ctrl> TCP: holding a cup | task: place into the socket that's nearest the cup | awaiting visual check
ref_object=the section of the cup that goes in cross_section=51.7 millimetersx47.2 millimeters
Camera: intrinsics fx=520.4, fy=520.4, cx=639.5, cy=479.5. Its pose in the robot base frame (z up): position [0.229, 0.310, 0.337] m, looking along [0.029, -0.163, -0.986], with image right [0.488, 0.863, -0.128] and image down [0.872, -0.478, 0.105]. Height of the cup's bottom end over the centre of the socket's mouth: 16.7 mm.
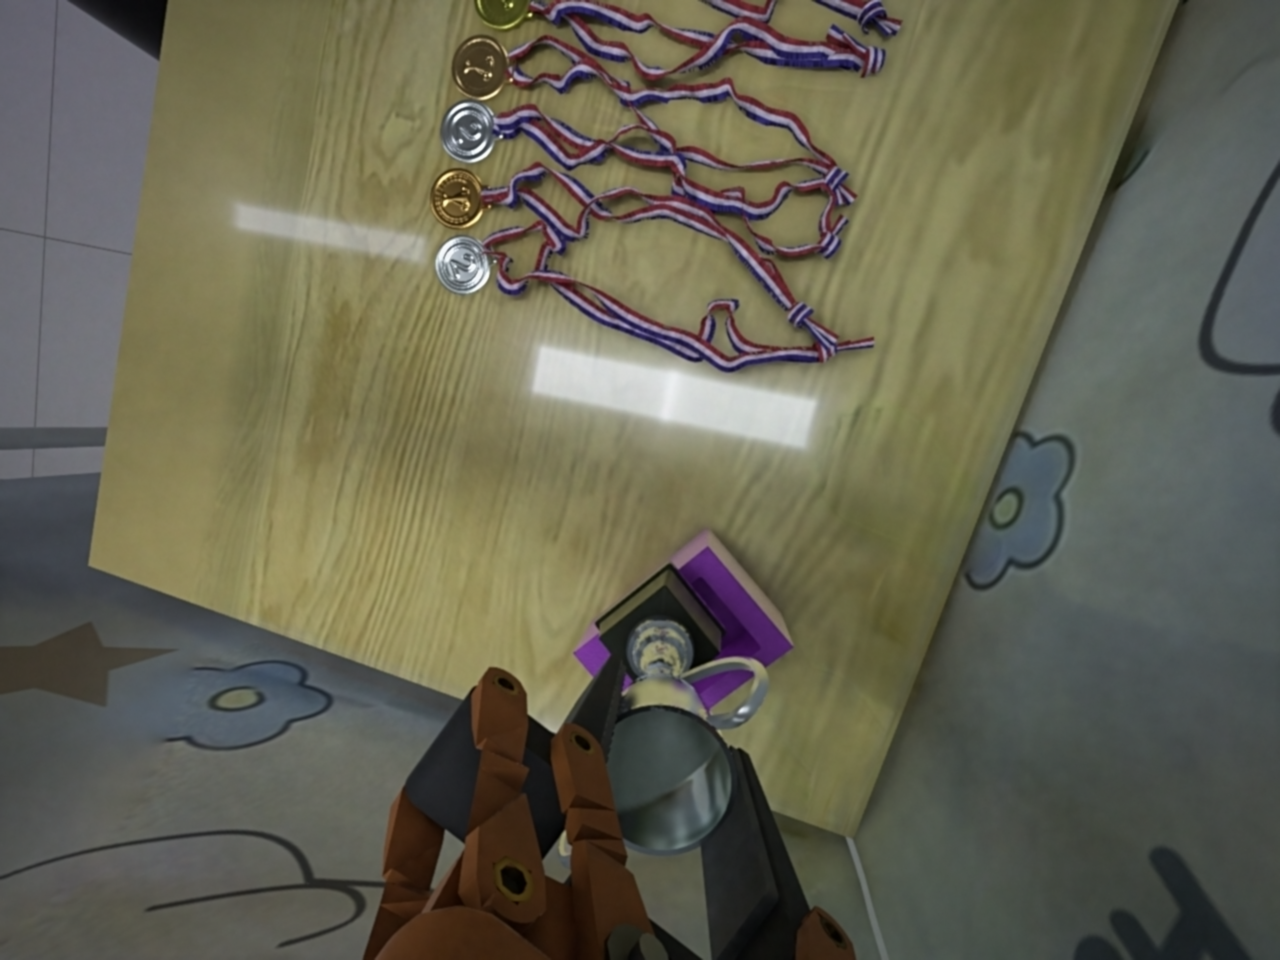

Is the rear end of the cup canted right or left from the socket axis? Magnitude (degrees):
3° right
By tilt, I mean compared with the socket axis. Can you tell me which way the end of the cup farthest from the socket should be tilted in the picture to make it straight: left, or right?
Left
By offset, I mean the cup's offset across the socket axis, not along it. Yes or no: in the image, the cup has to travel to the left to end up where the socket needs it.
No
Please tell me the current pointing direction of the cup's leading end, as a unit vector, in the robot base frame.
[0.04, -0.10, -0.99]
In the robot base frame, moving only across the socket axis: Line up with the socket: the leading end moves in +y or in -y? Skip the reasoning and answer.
+y
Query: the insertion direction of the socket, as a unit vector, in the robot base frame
[0.00, 0.00, -1.00]
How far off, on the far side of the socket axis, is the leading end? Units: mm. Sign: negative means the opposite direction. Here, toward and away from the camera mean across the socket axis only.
-14.0
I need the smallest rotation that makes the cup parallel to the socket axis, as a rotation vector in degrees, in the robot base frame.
[6, 2, 0]
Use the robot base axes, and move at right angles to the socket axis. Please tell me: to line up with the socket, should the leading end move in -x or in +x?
+x
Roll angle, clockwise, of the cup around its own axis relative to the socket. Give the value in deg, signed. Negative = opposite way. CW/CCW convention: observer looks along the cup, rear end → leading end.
1
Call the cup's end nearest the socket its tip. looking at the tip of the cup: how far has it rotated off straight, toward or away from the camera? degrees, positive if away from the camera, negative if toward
+5°
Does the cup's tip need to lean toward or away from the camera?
It needs to lean toward the camera.
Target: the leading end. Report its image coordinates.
[660, 623]
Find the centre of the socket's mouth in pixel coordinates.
[692, 642]
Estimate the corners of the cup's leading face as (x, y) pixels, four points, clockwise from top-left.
[595, 619], [670, 559], [726, 628], [650, 687]
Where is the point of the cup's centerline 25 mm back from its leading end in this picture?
[659, 639]
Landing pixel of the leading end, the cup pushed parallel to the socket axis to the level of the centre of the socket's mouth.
[662, 612]
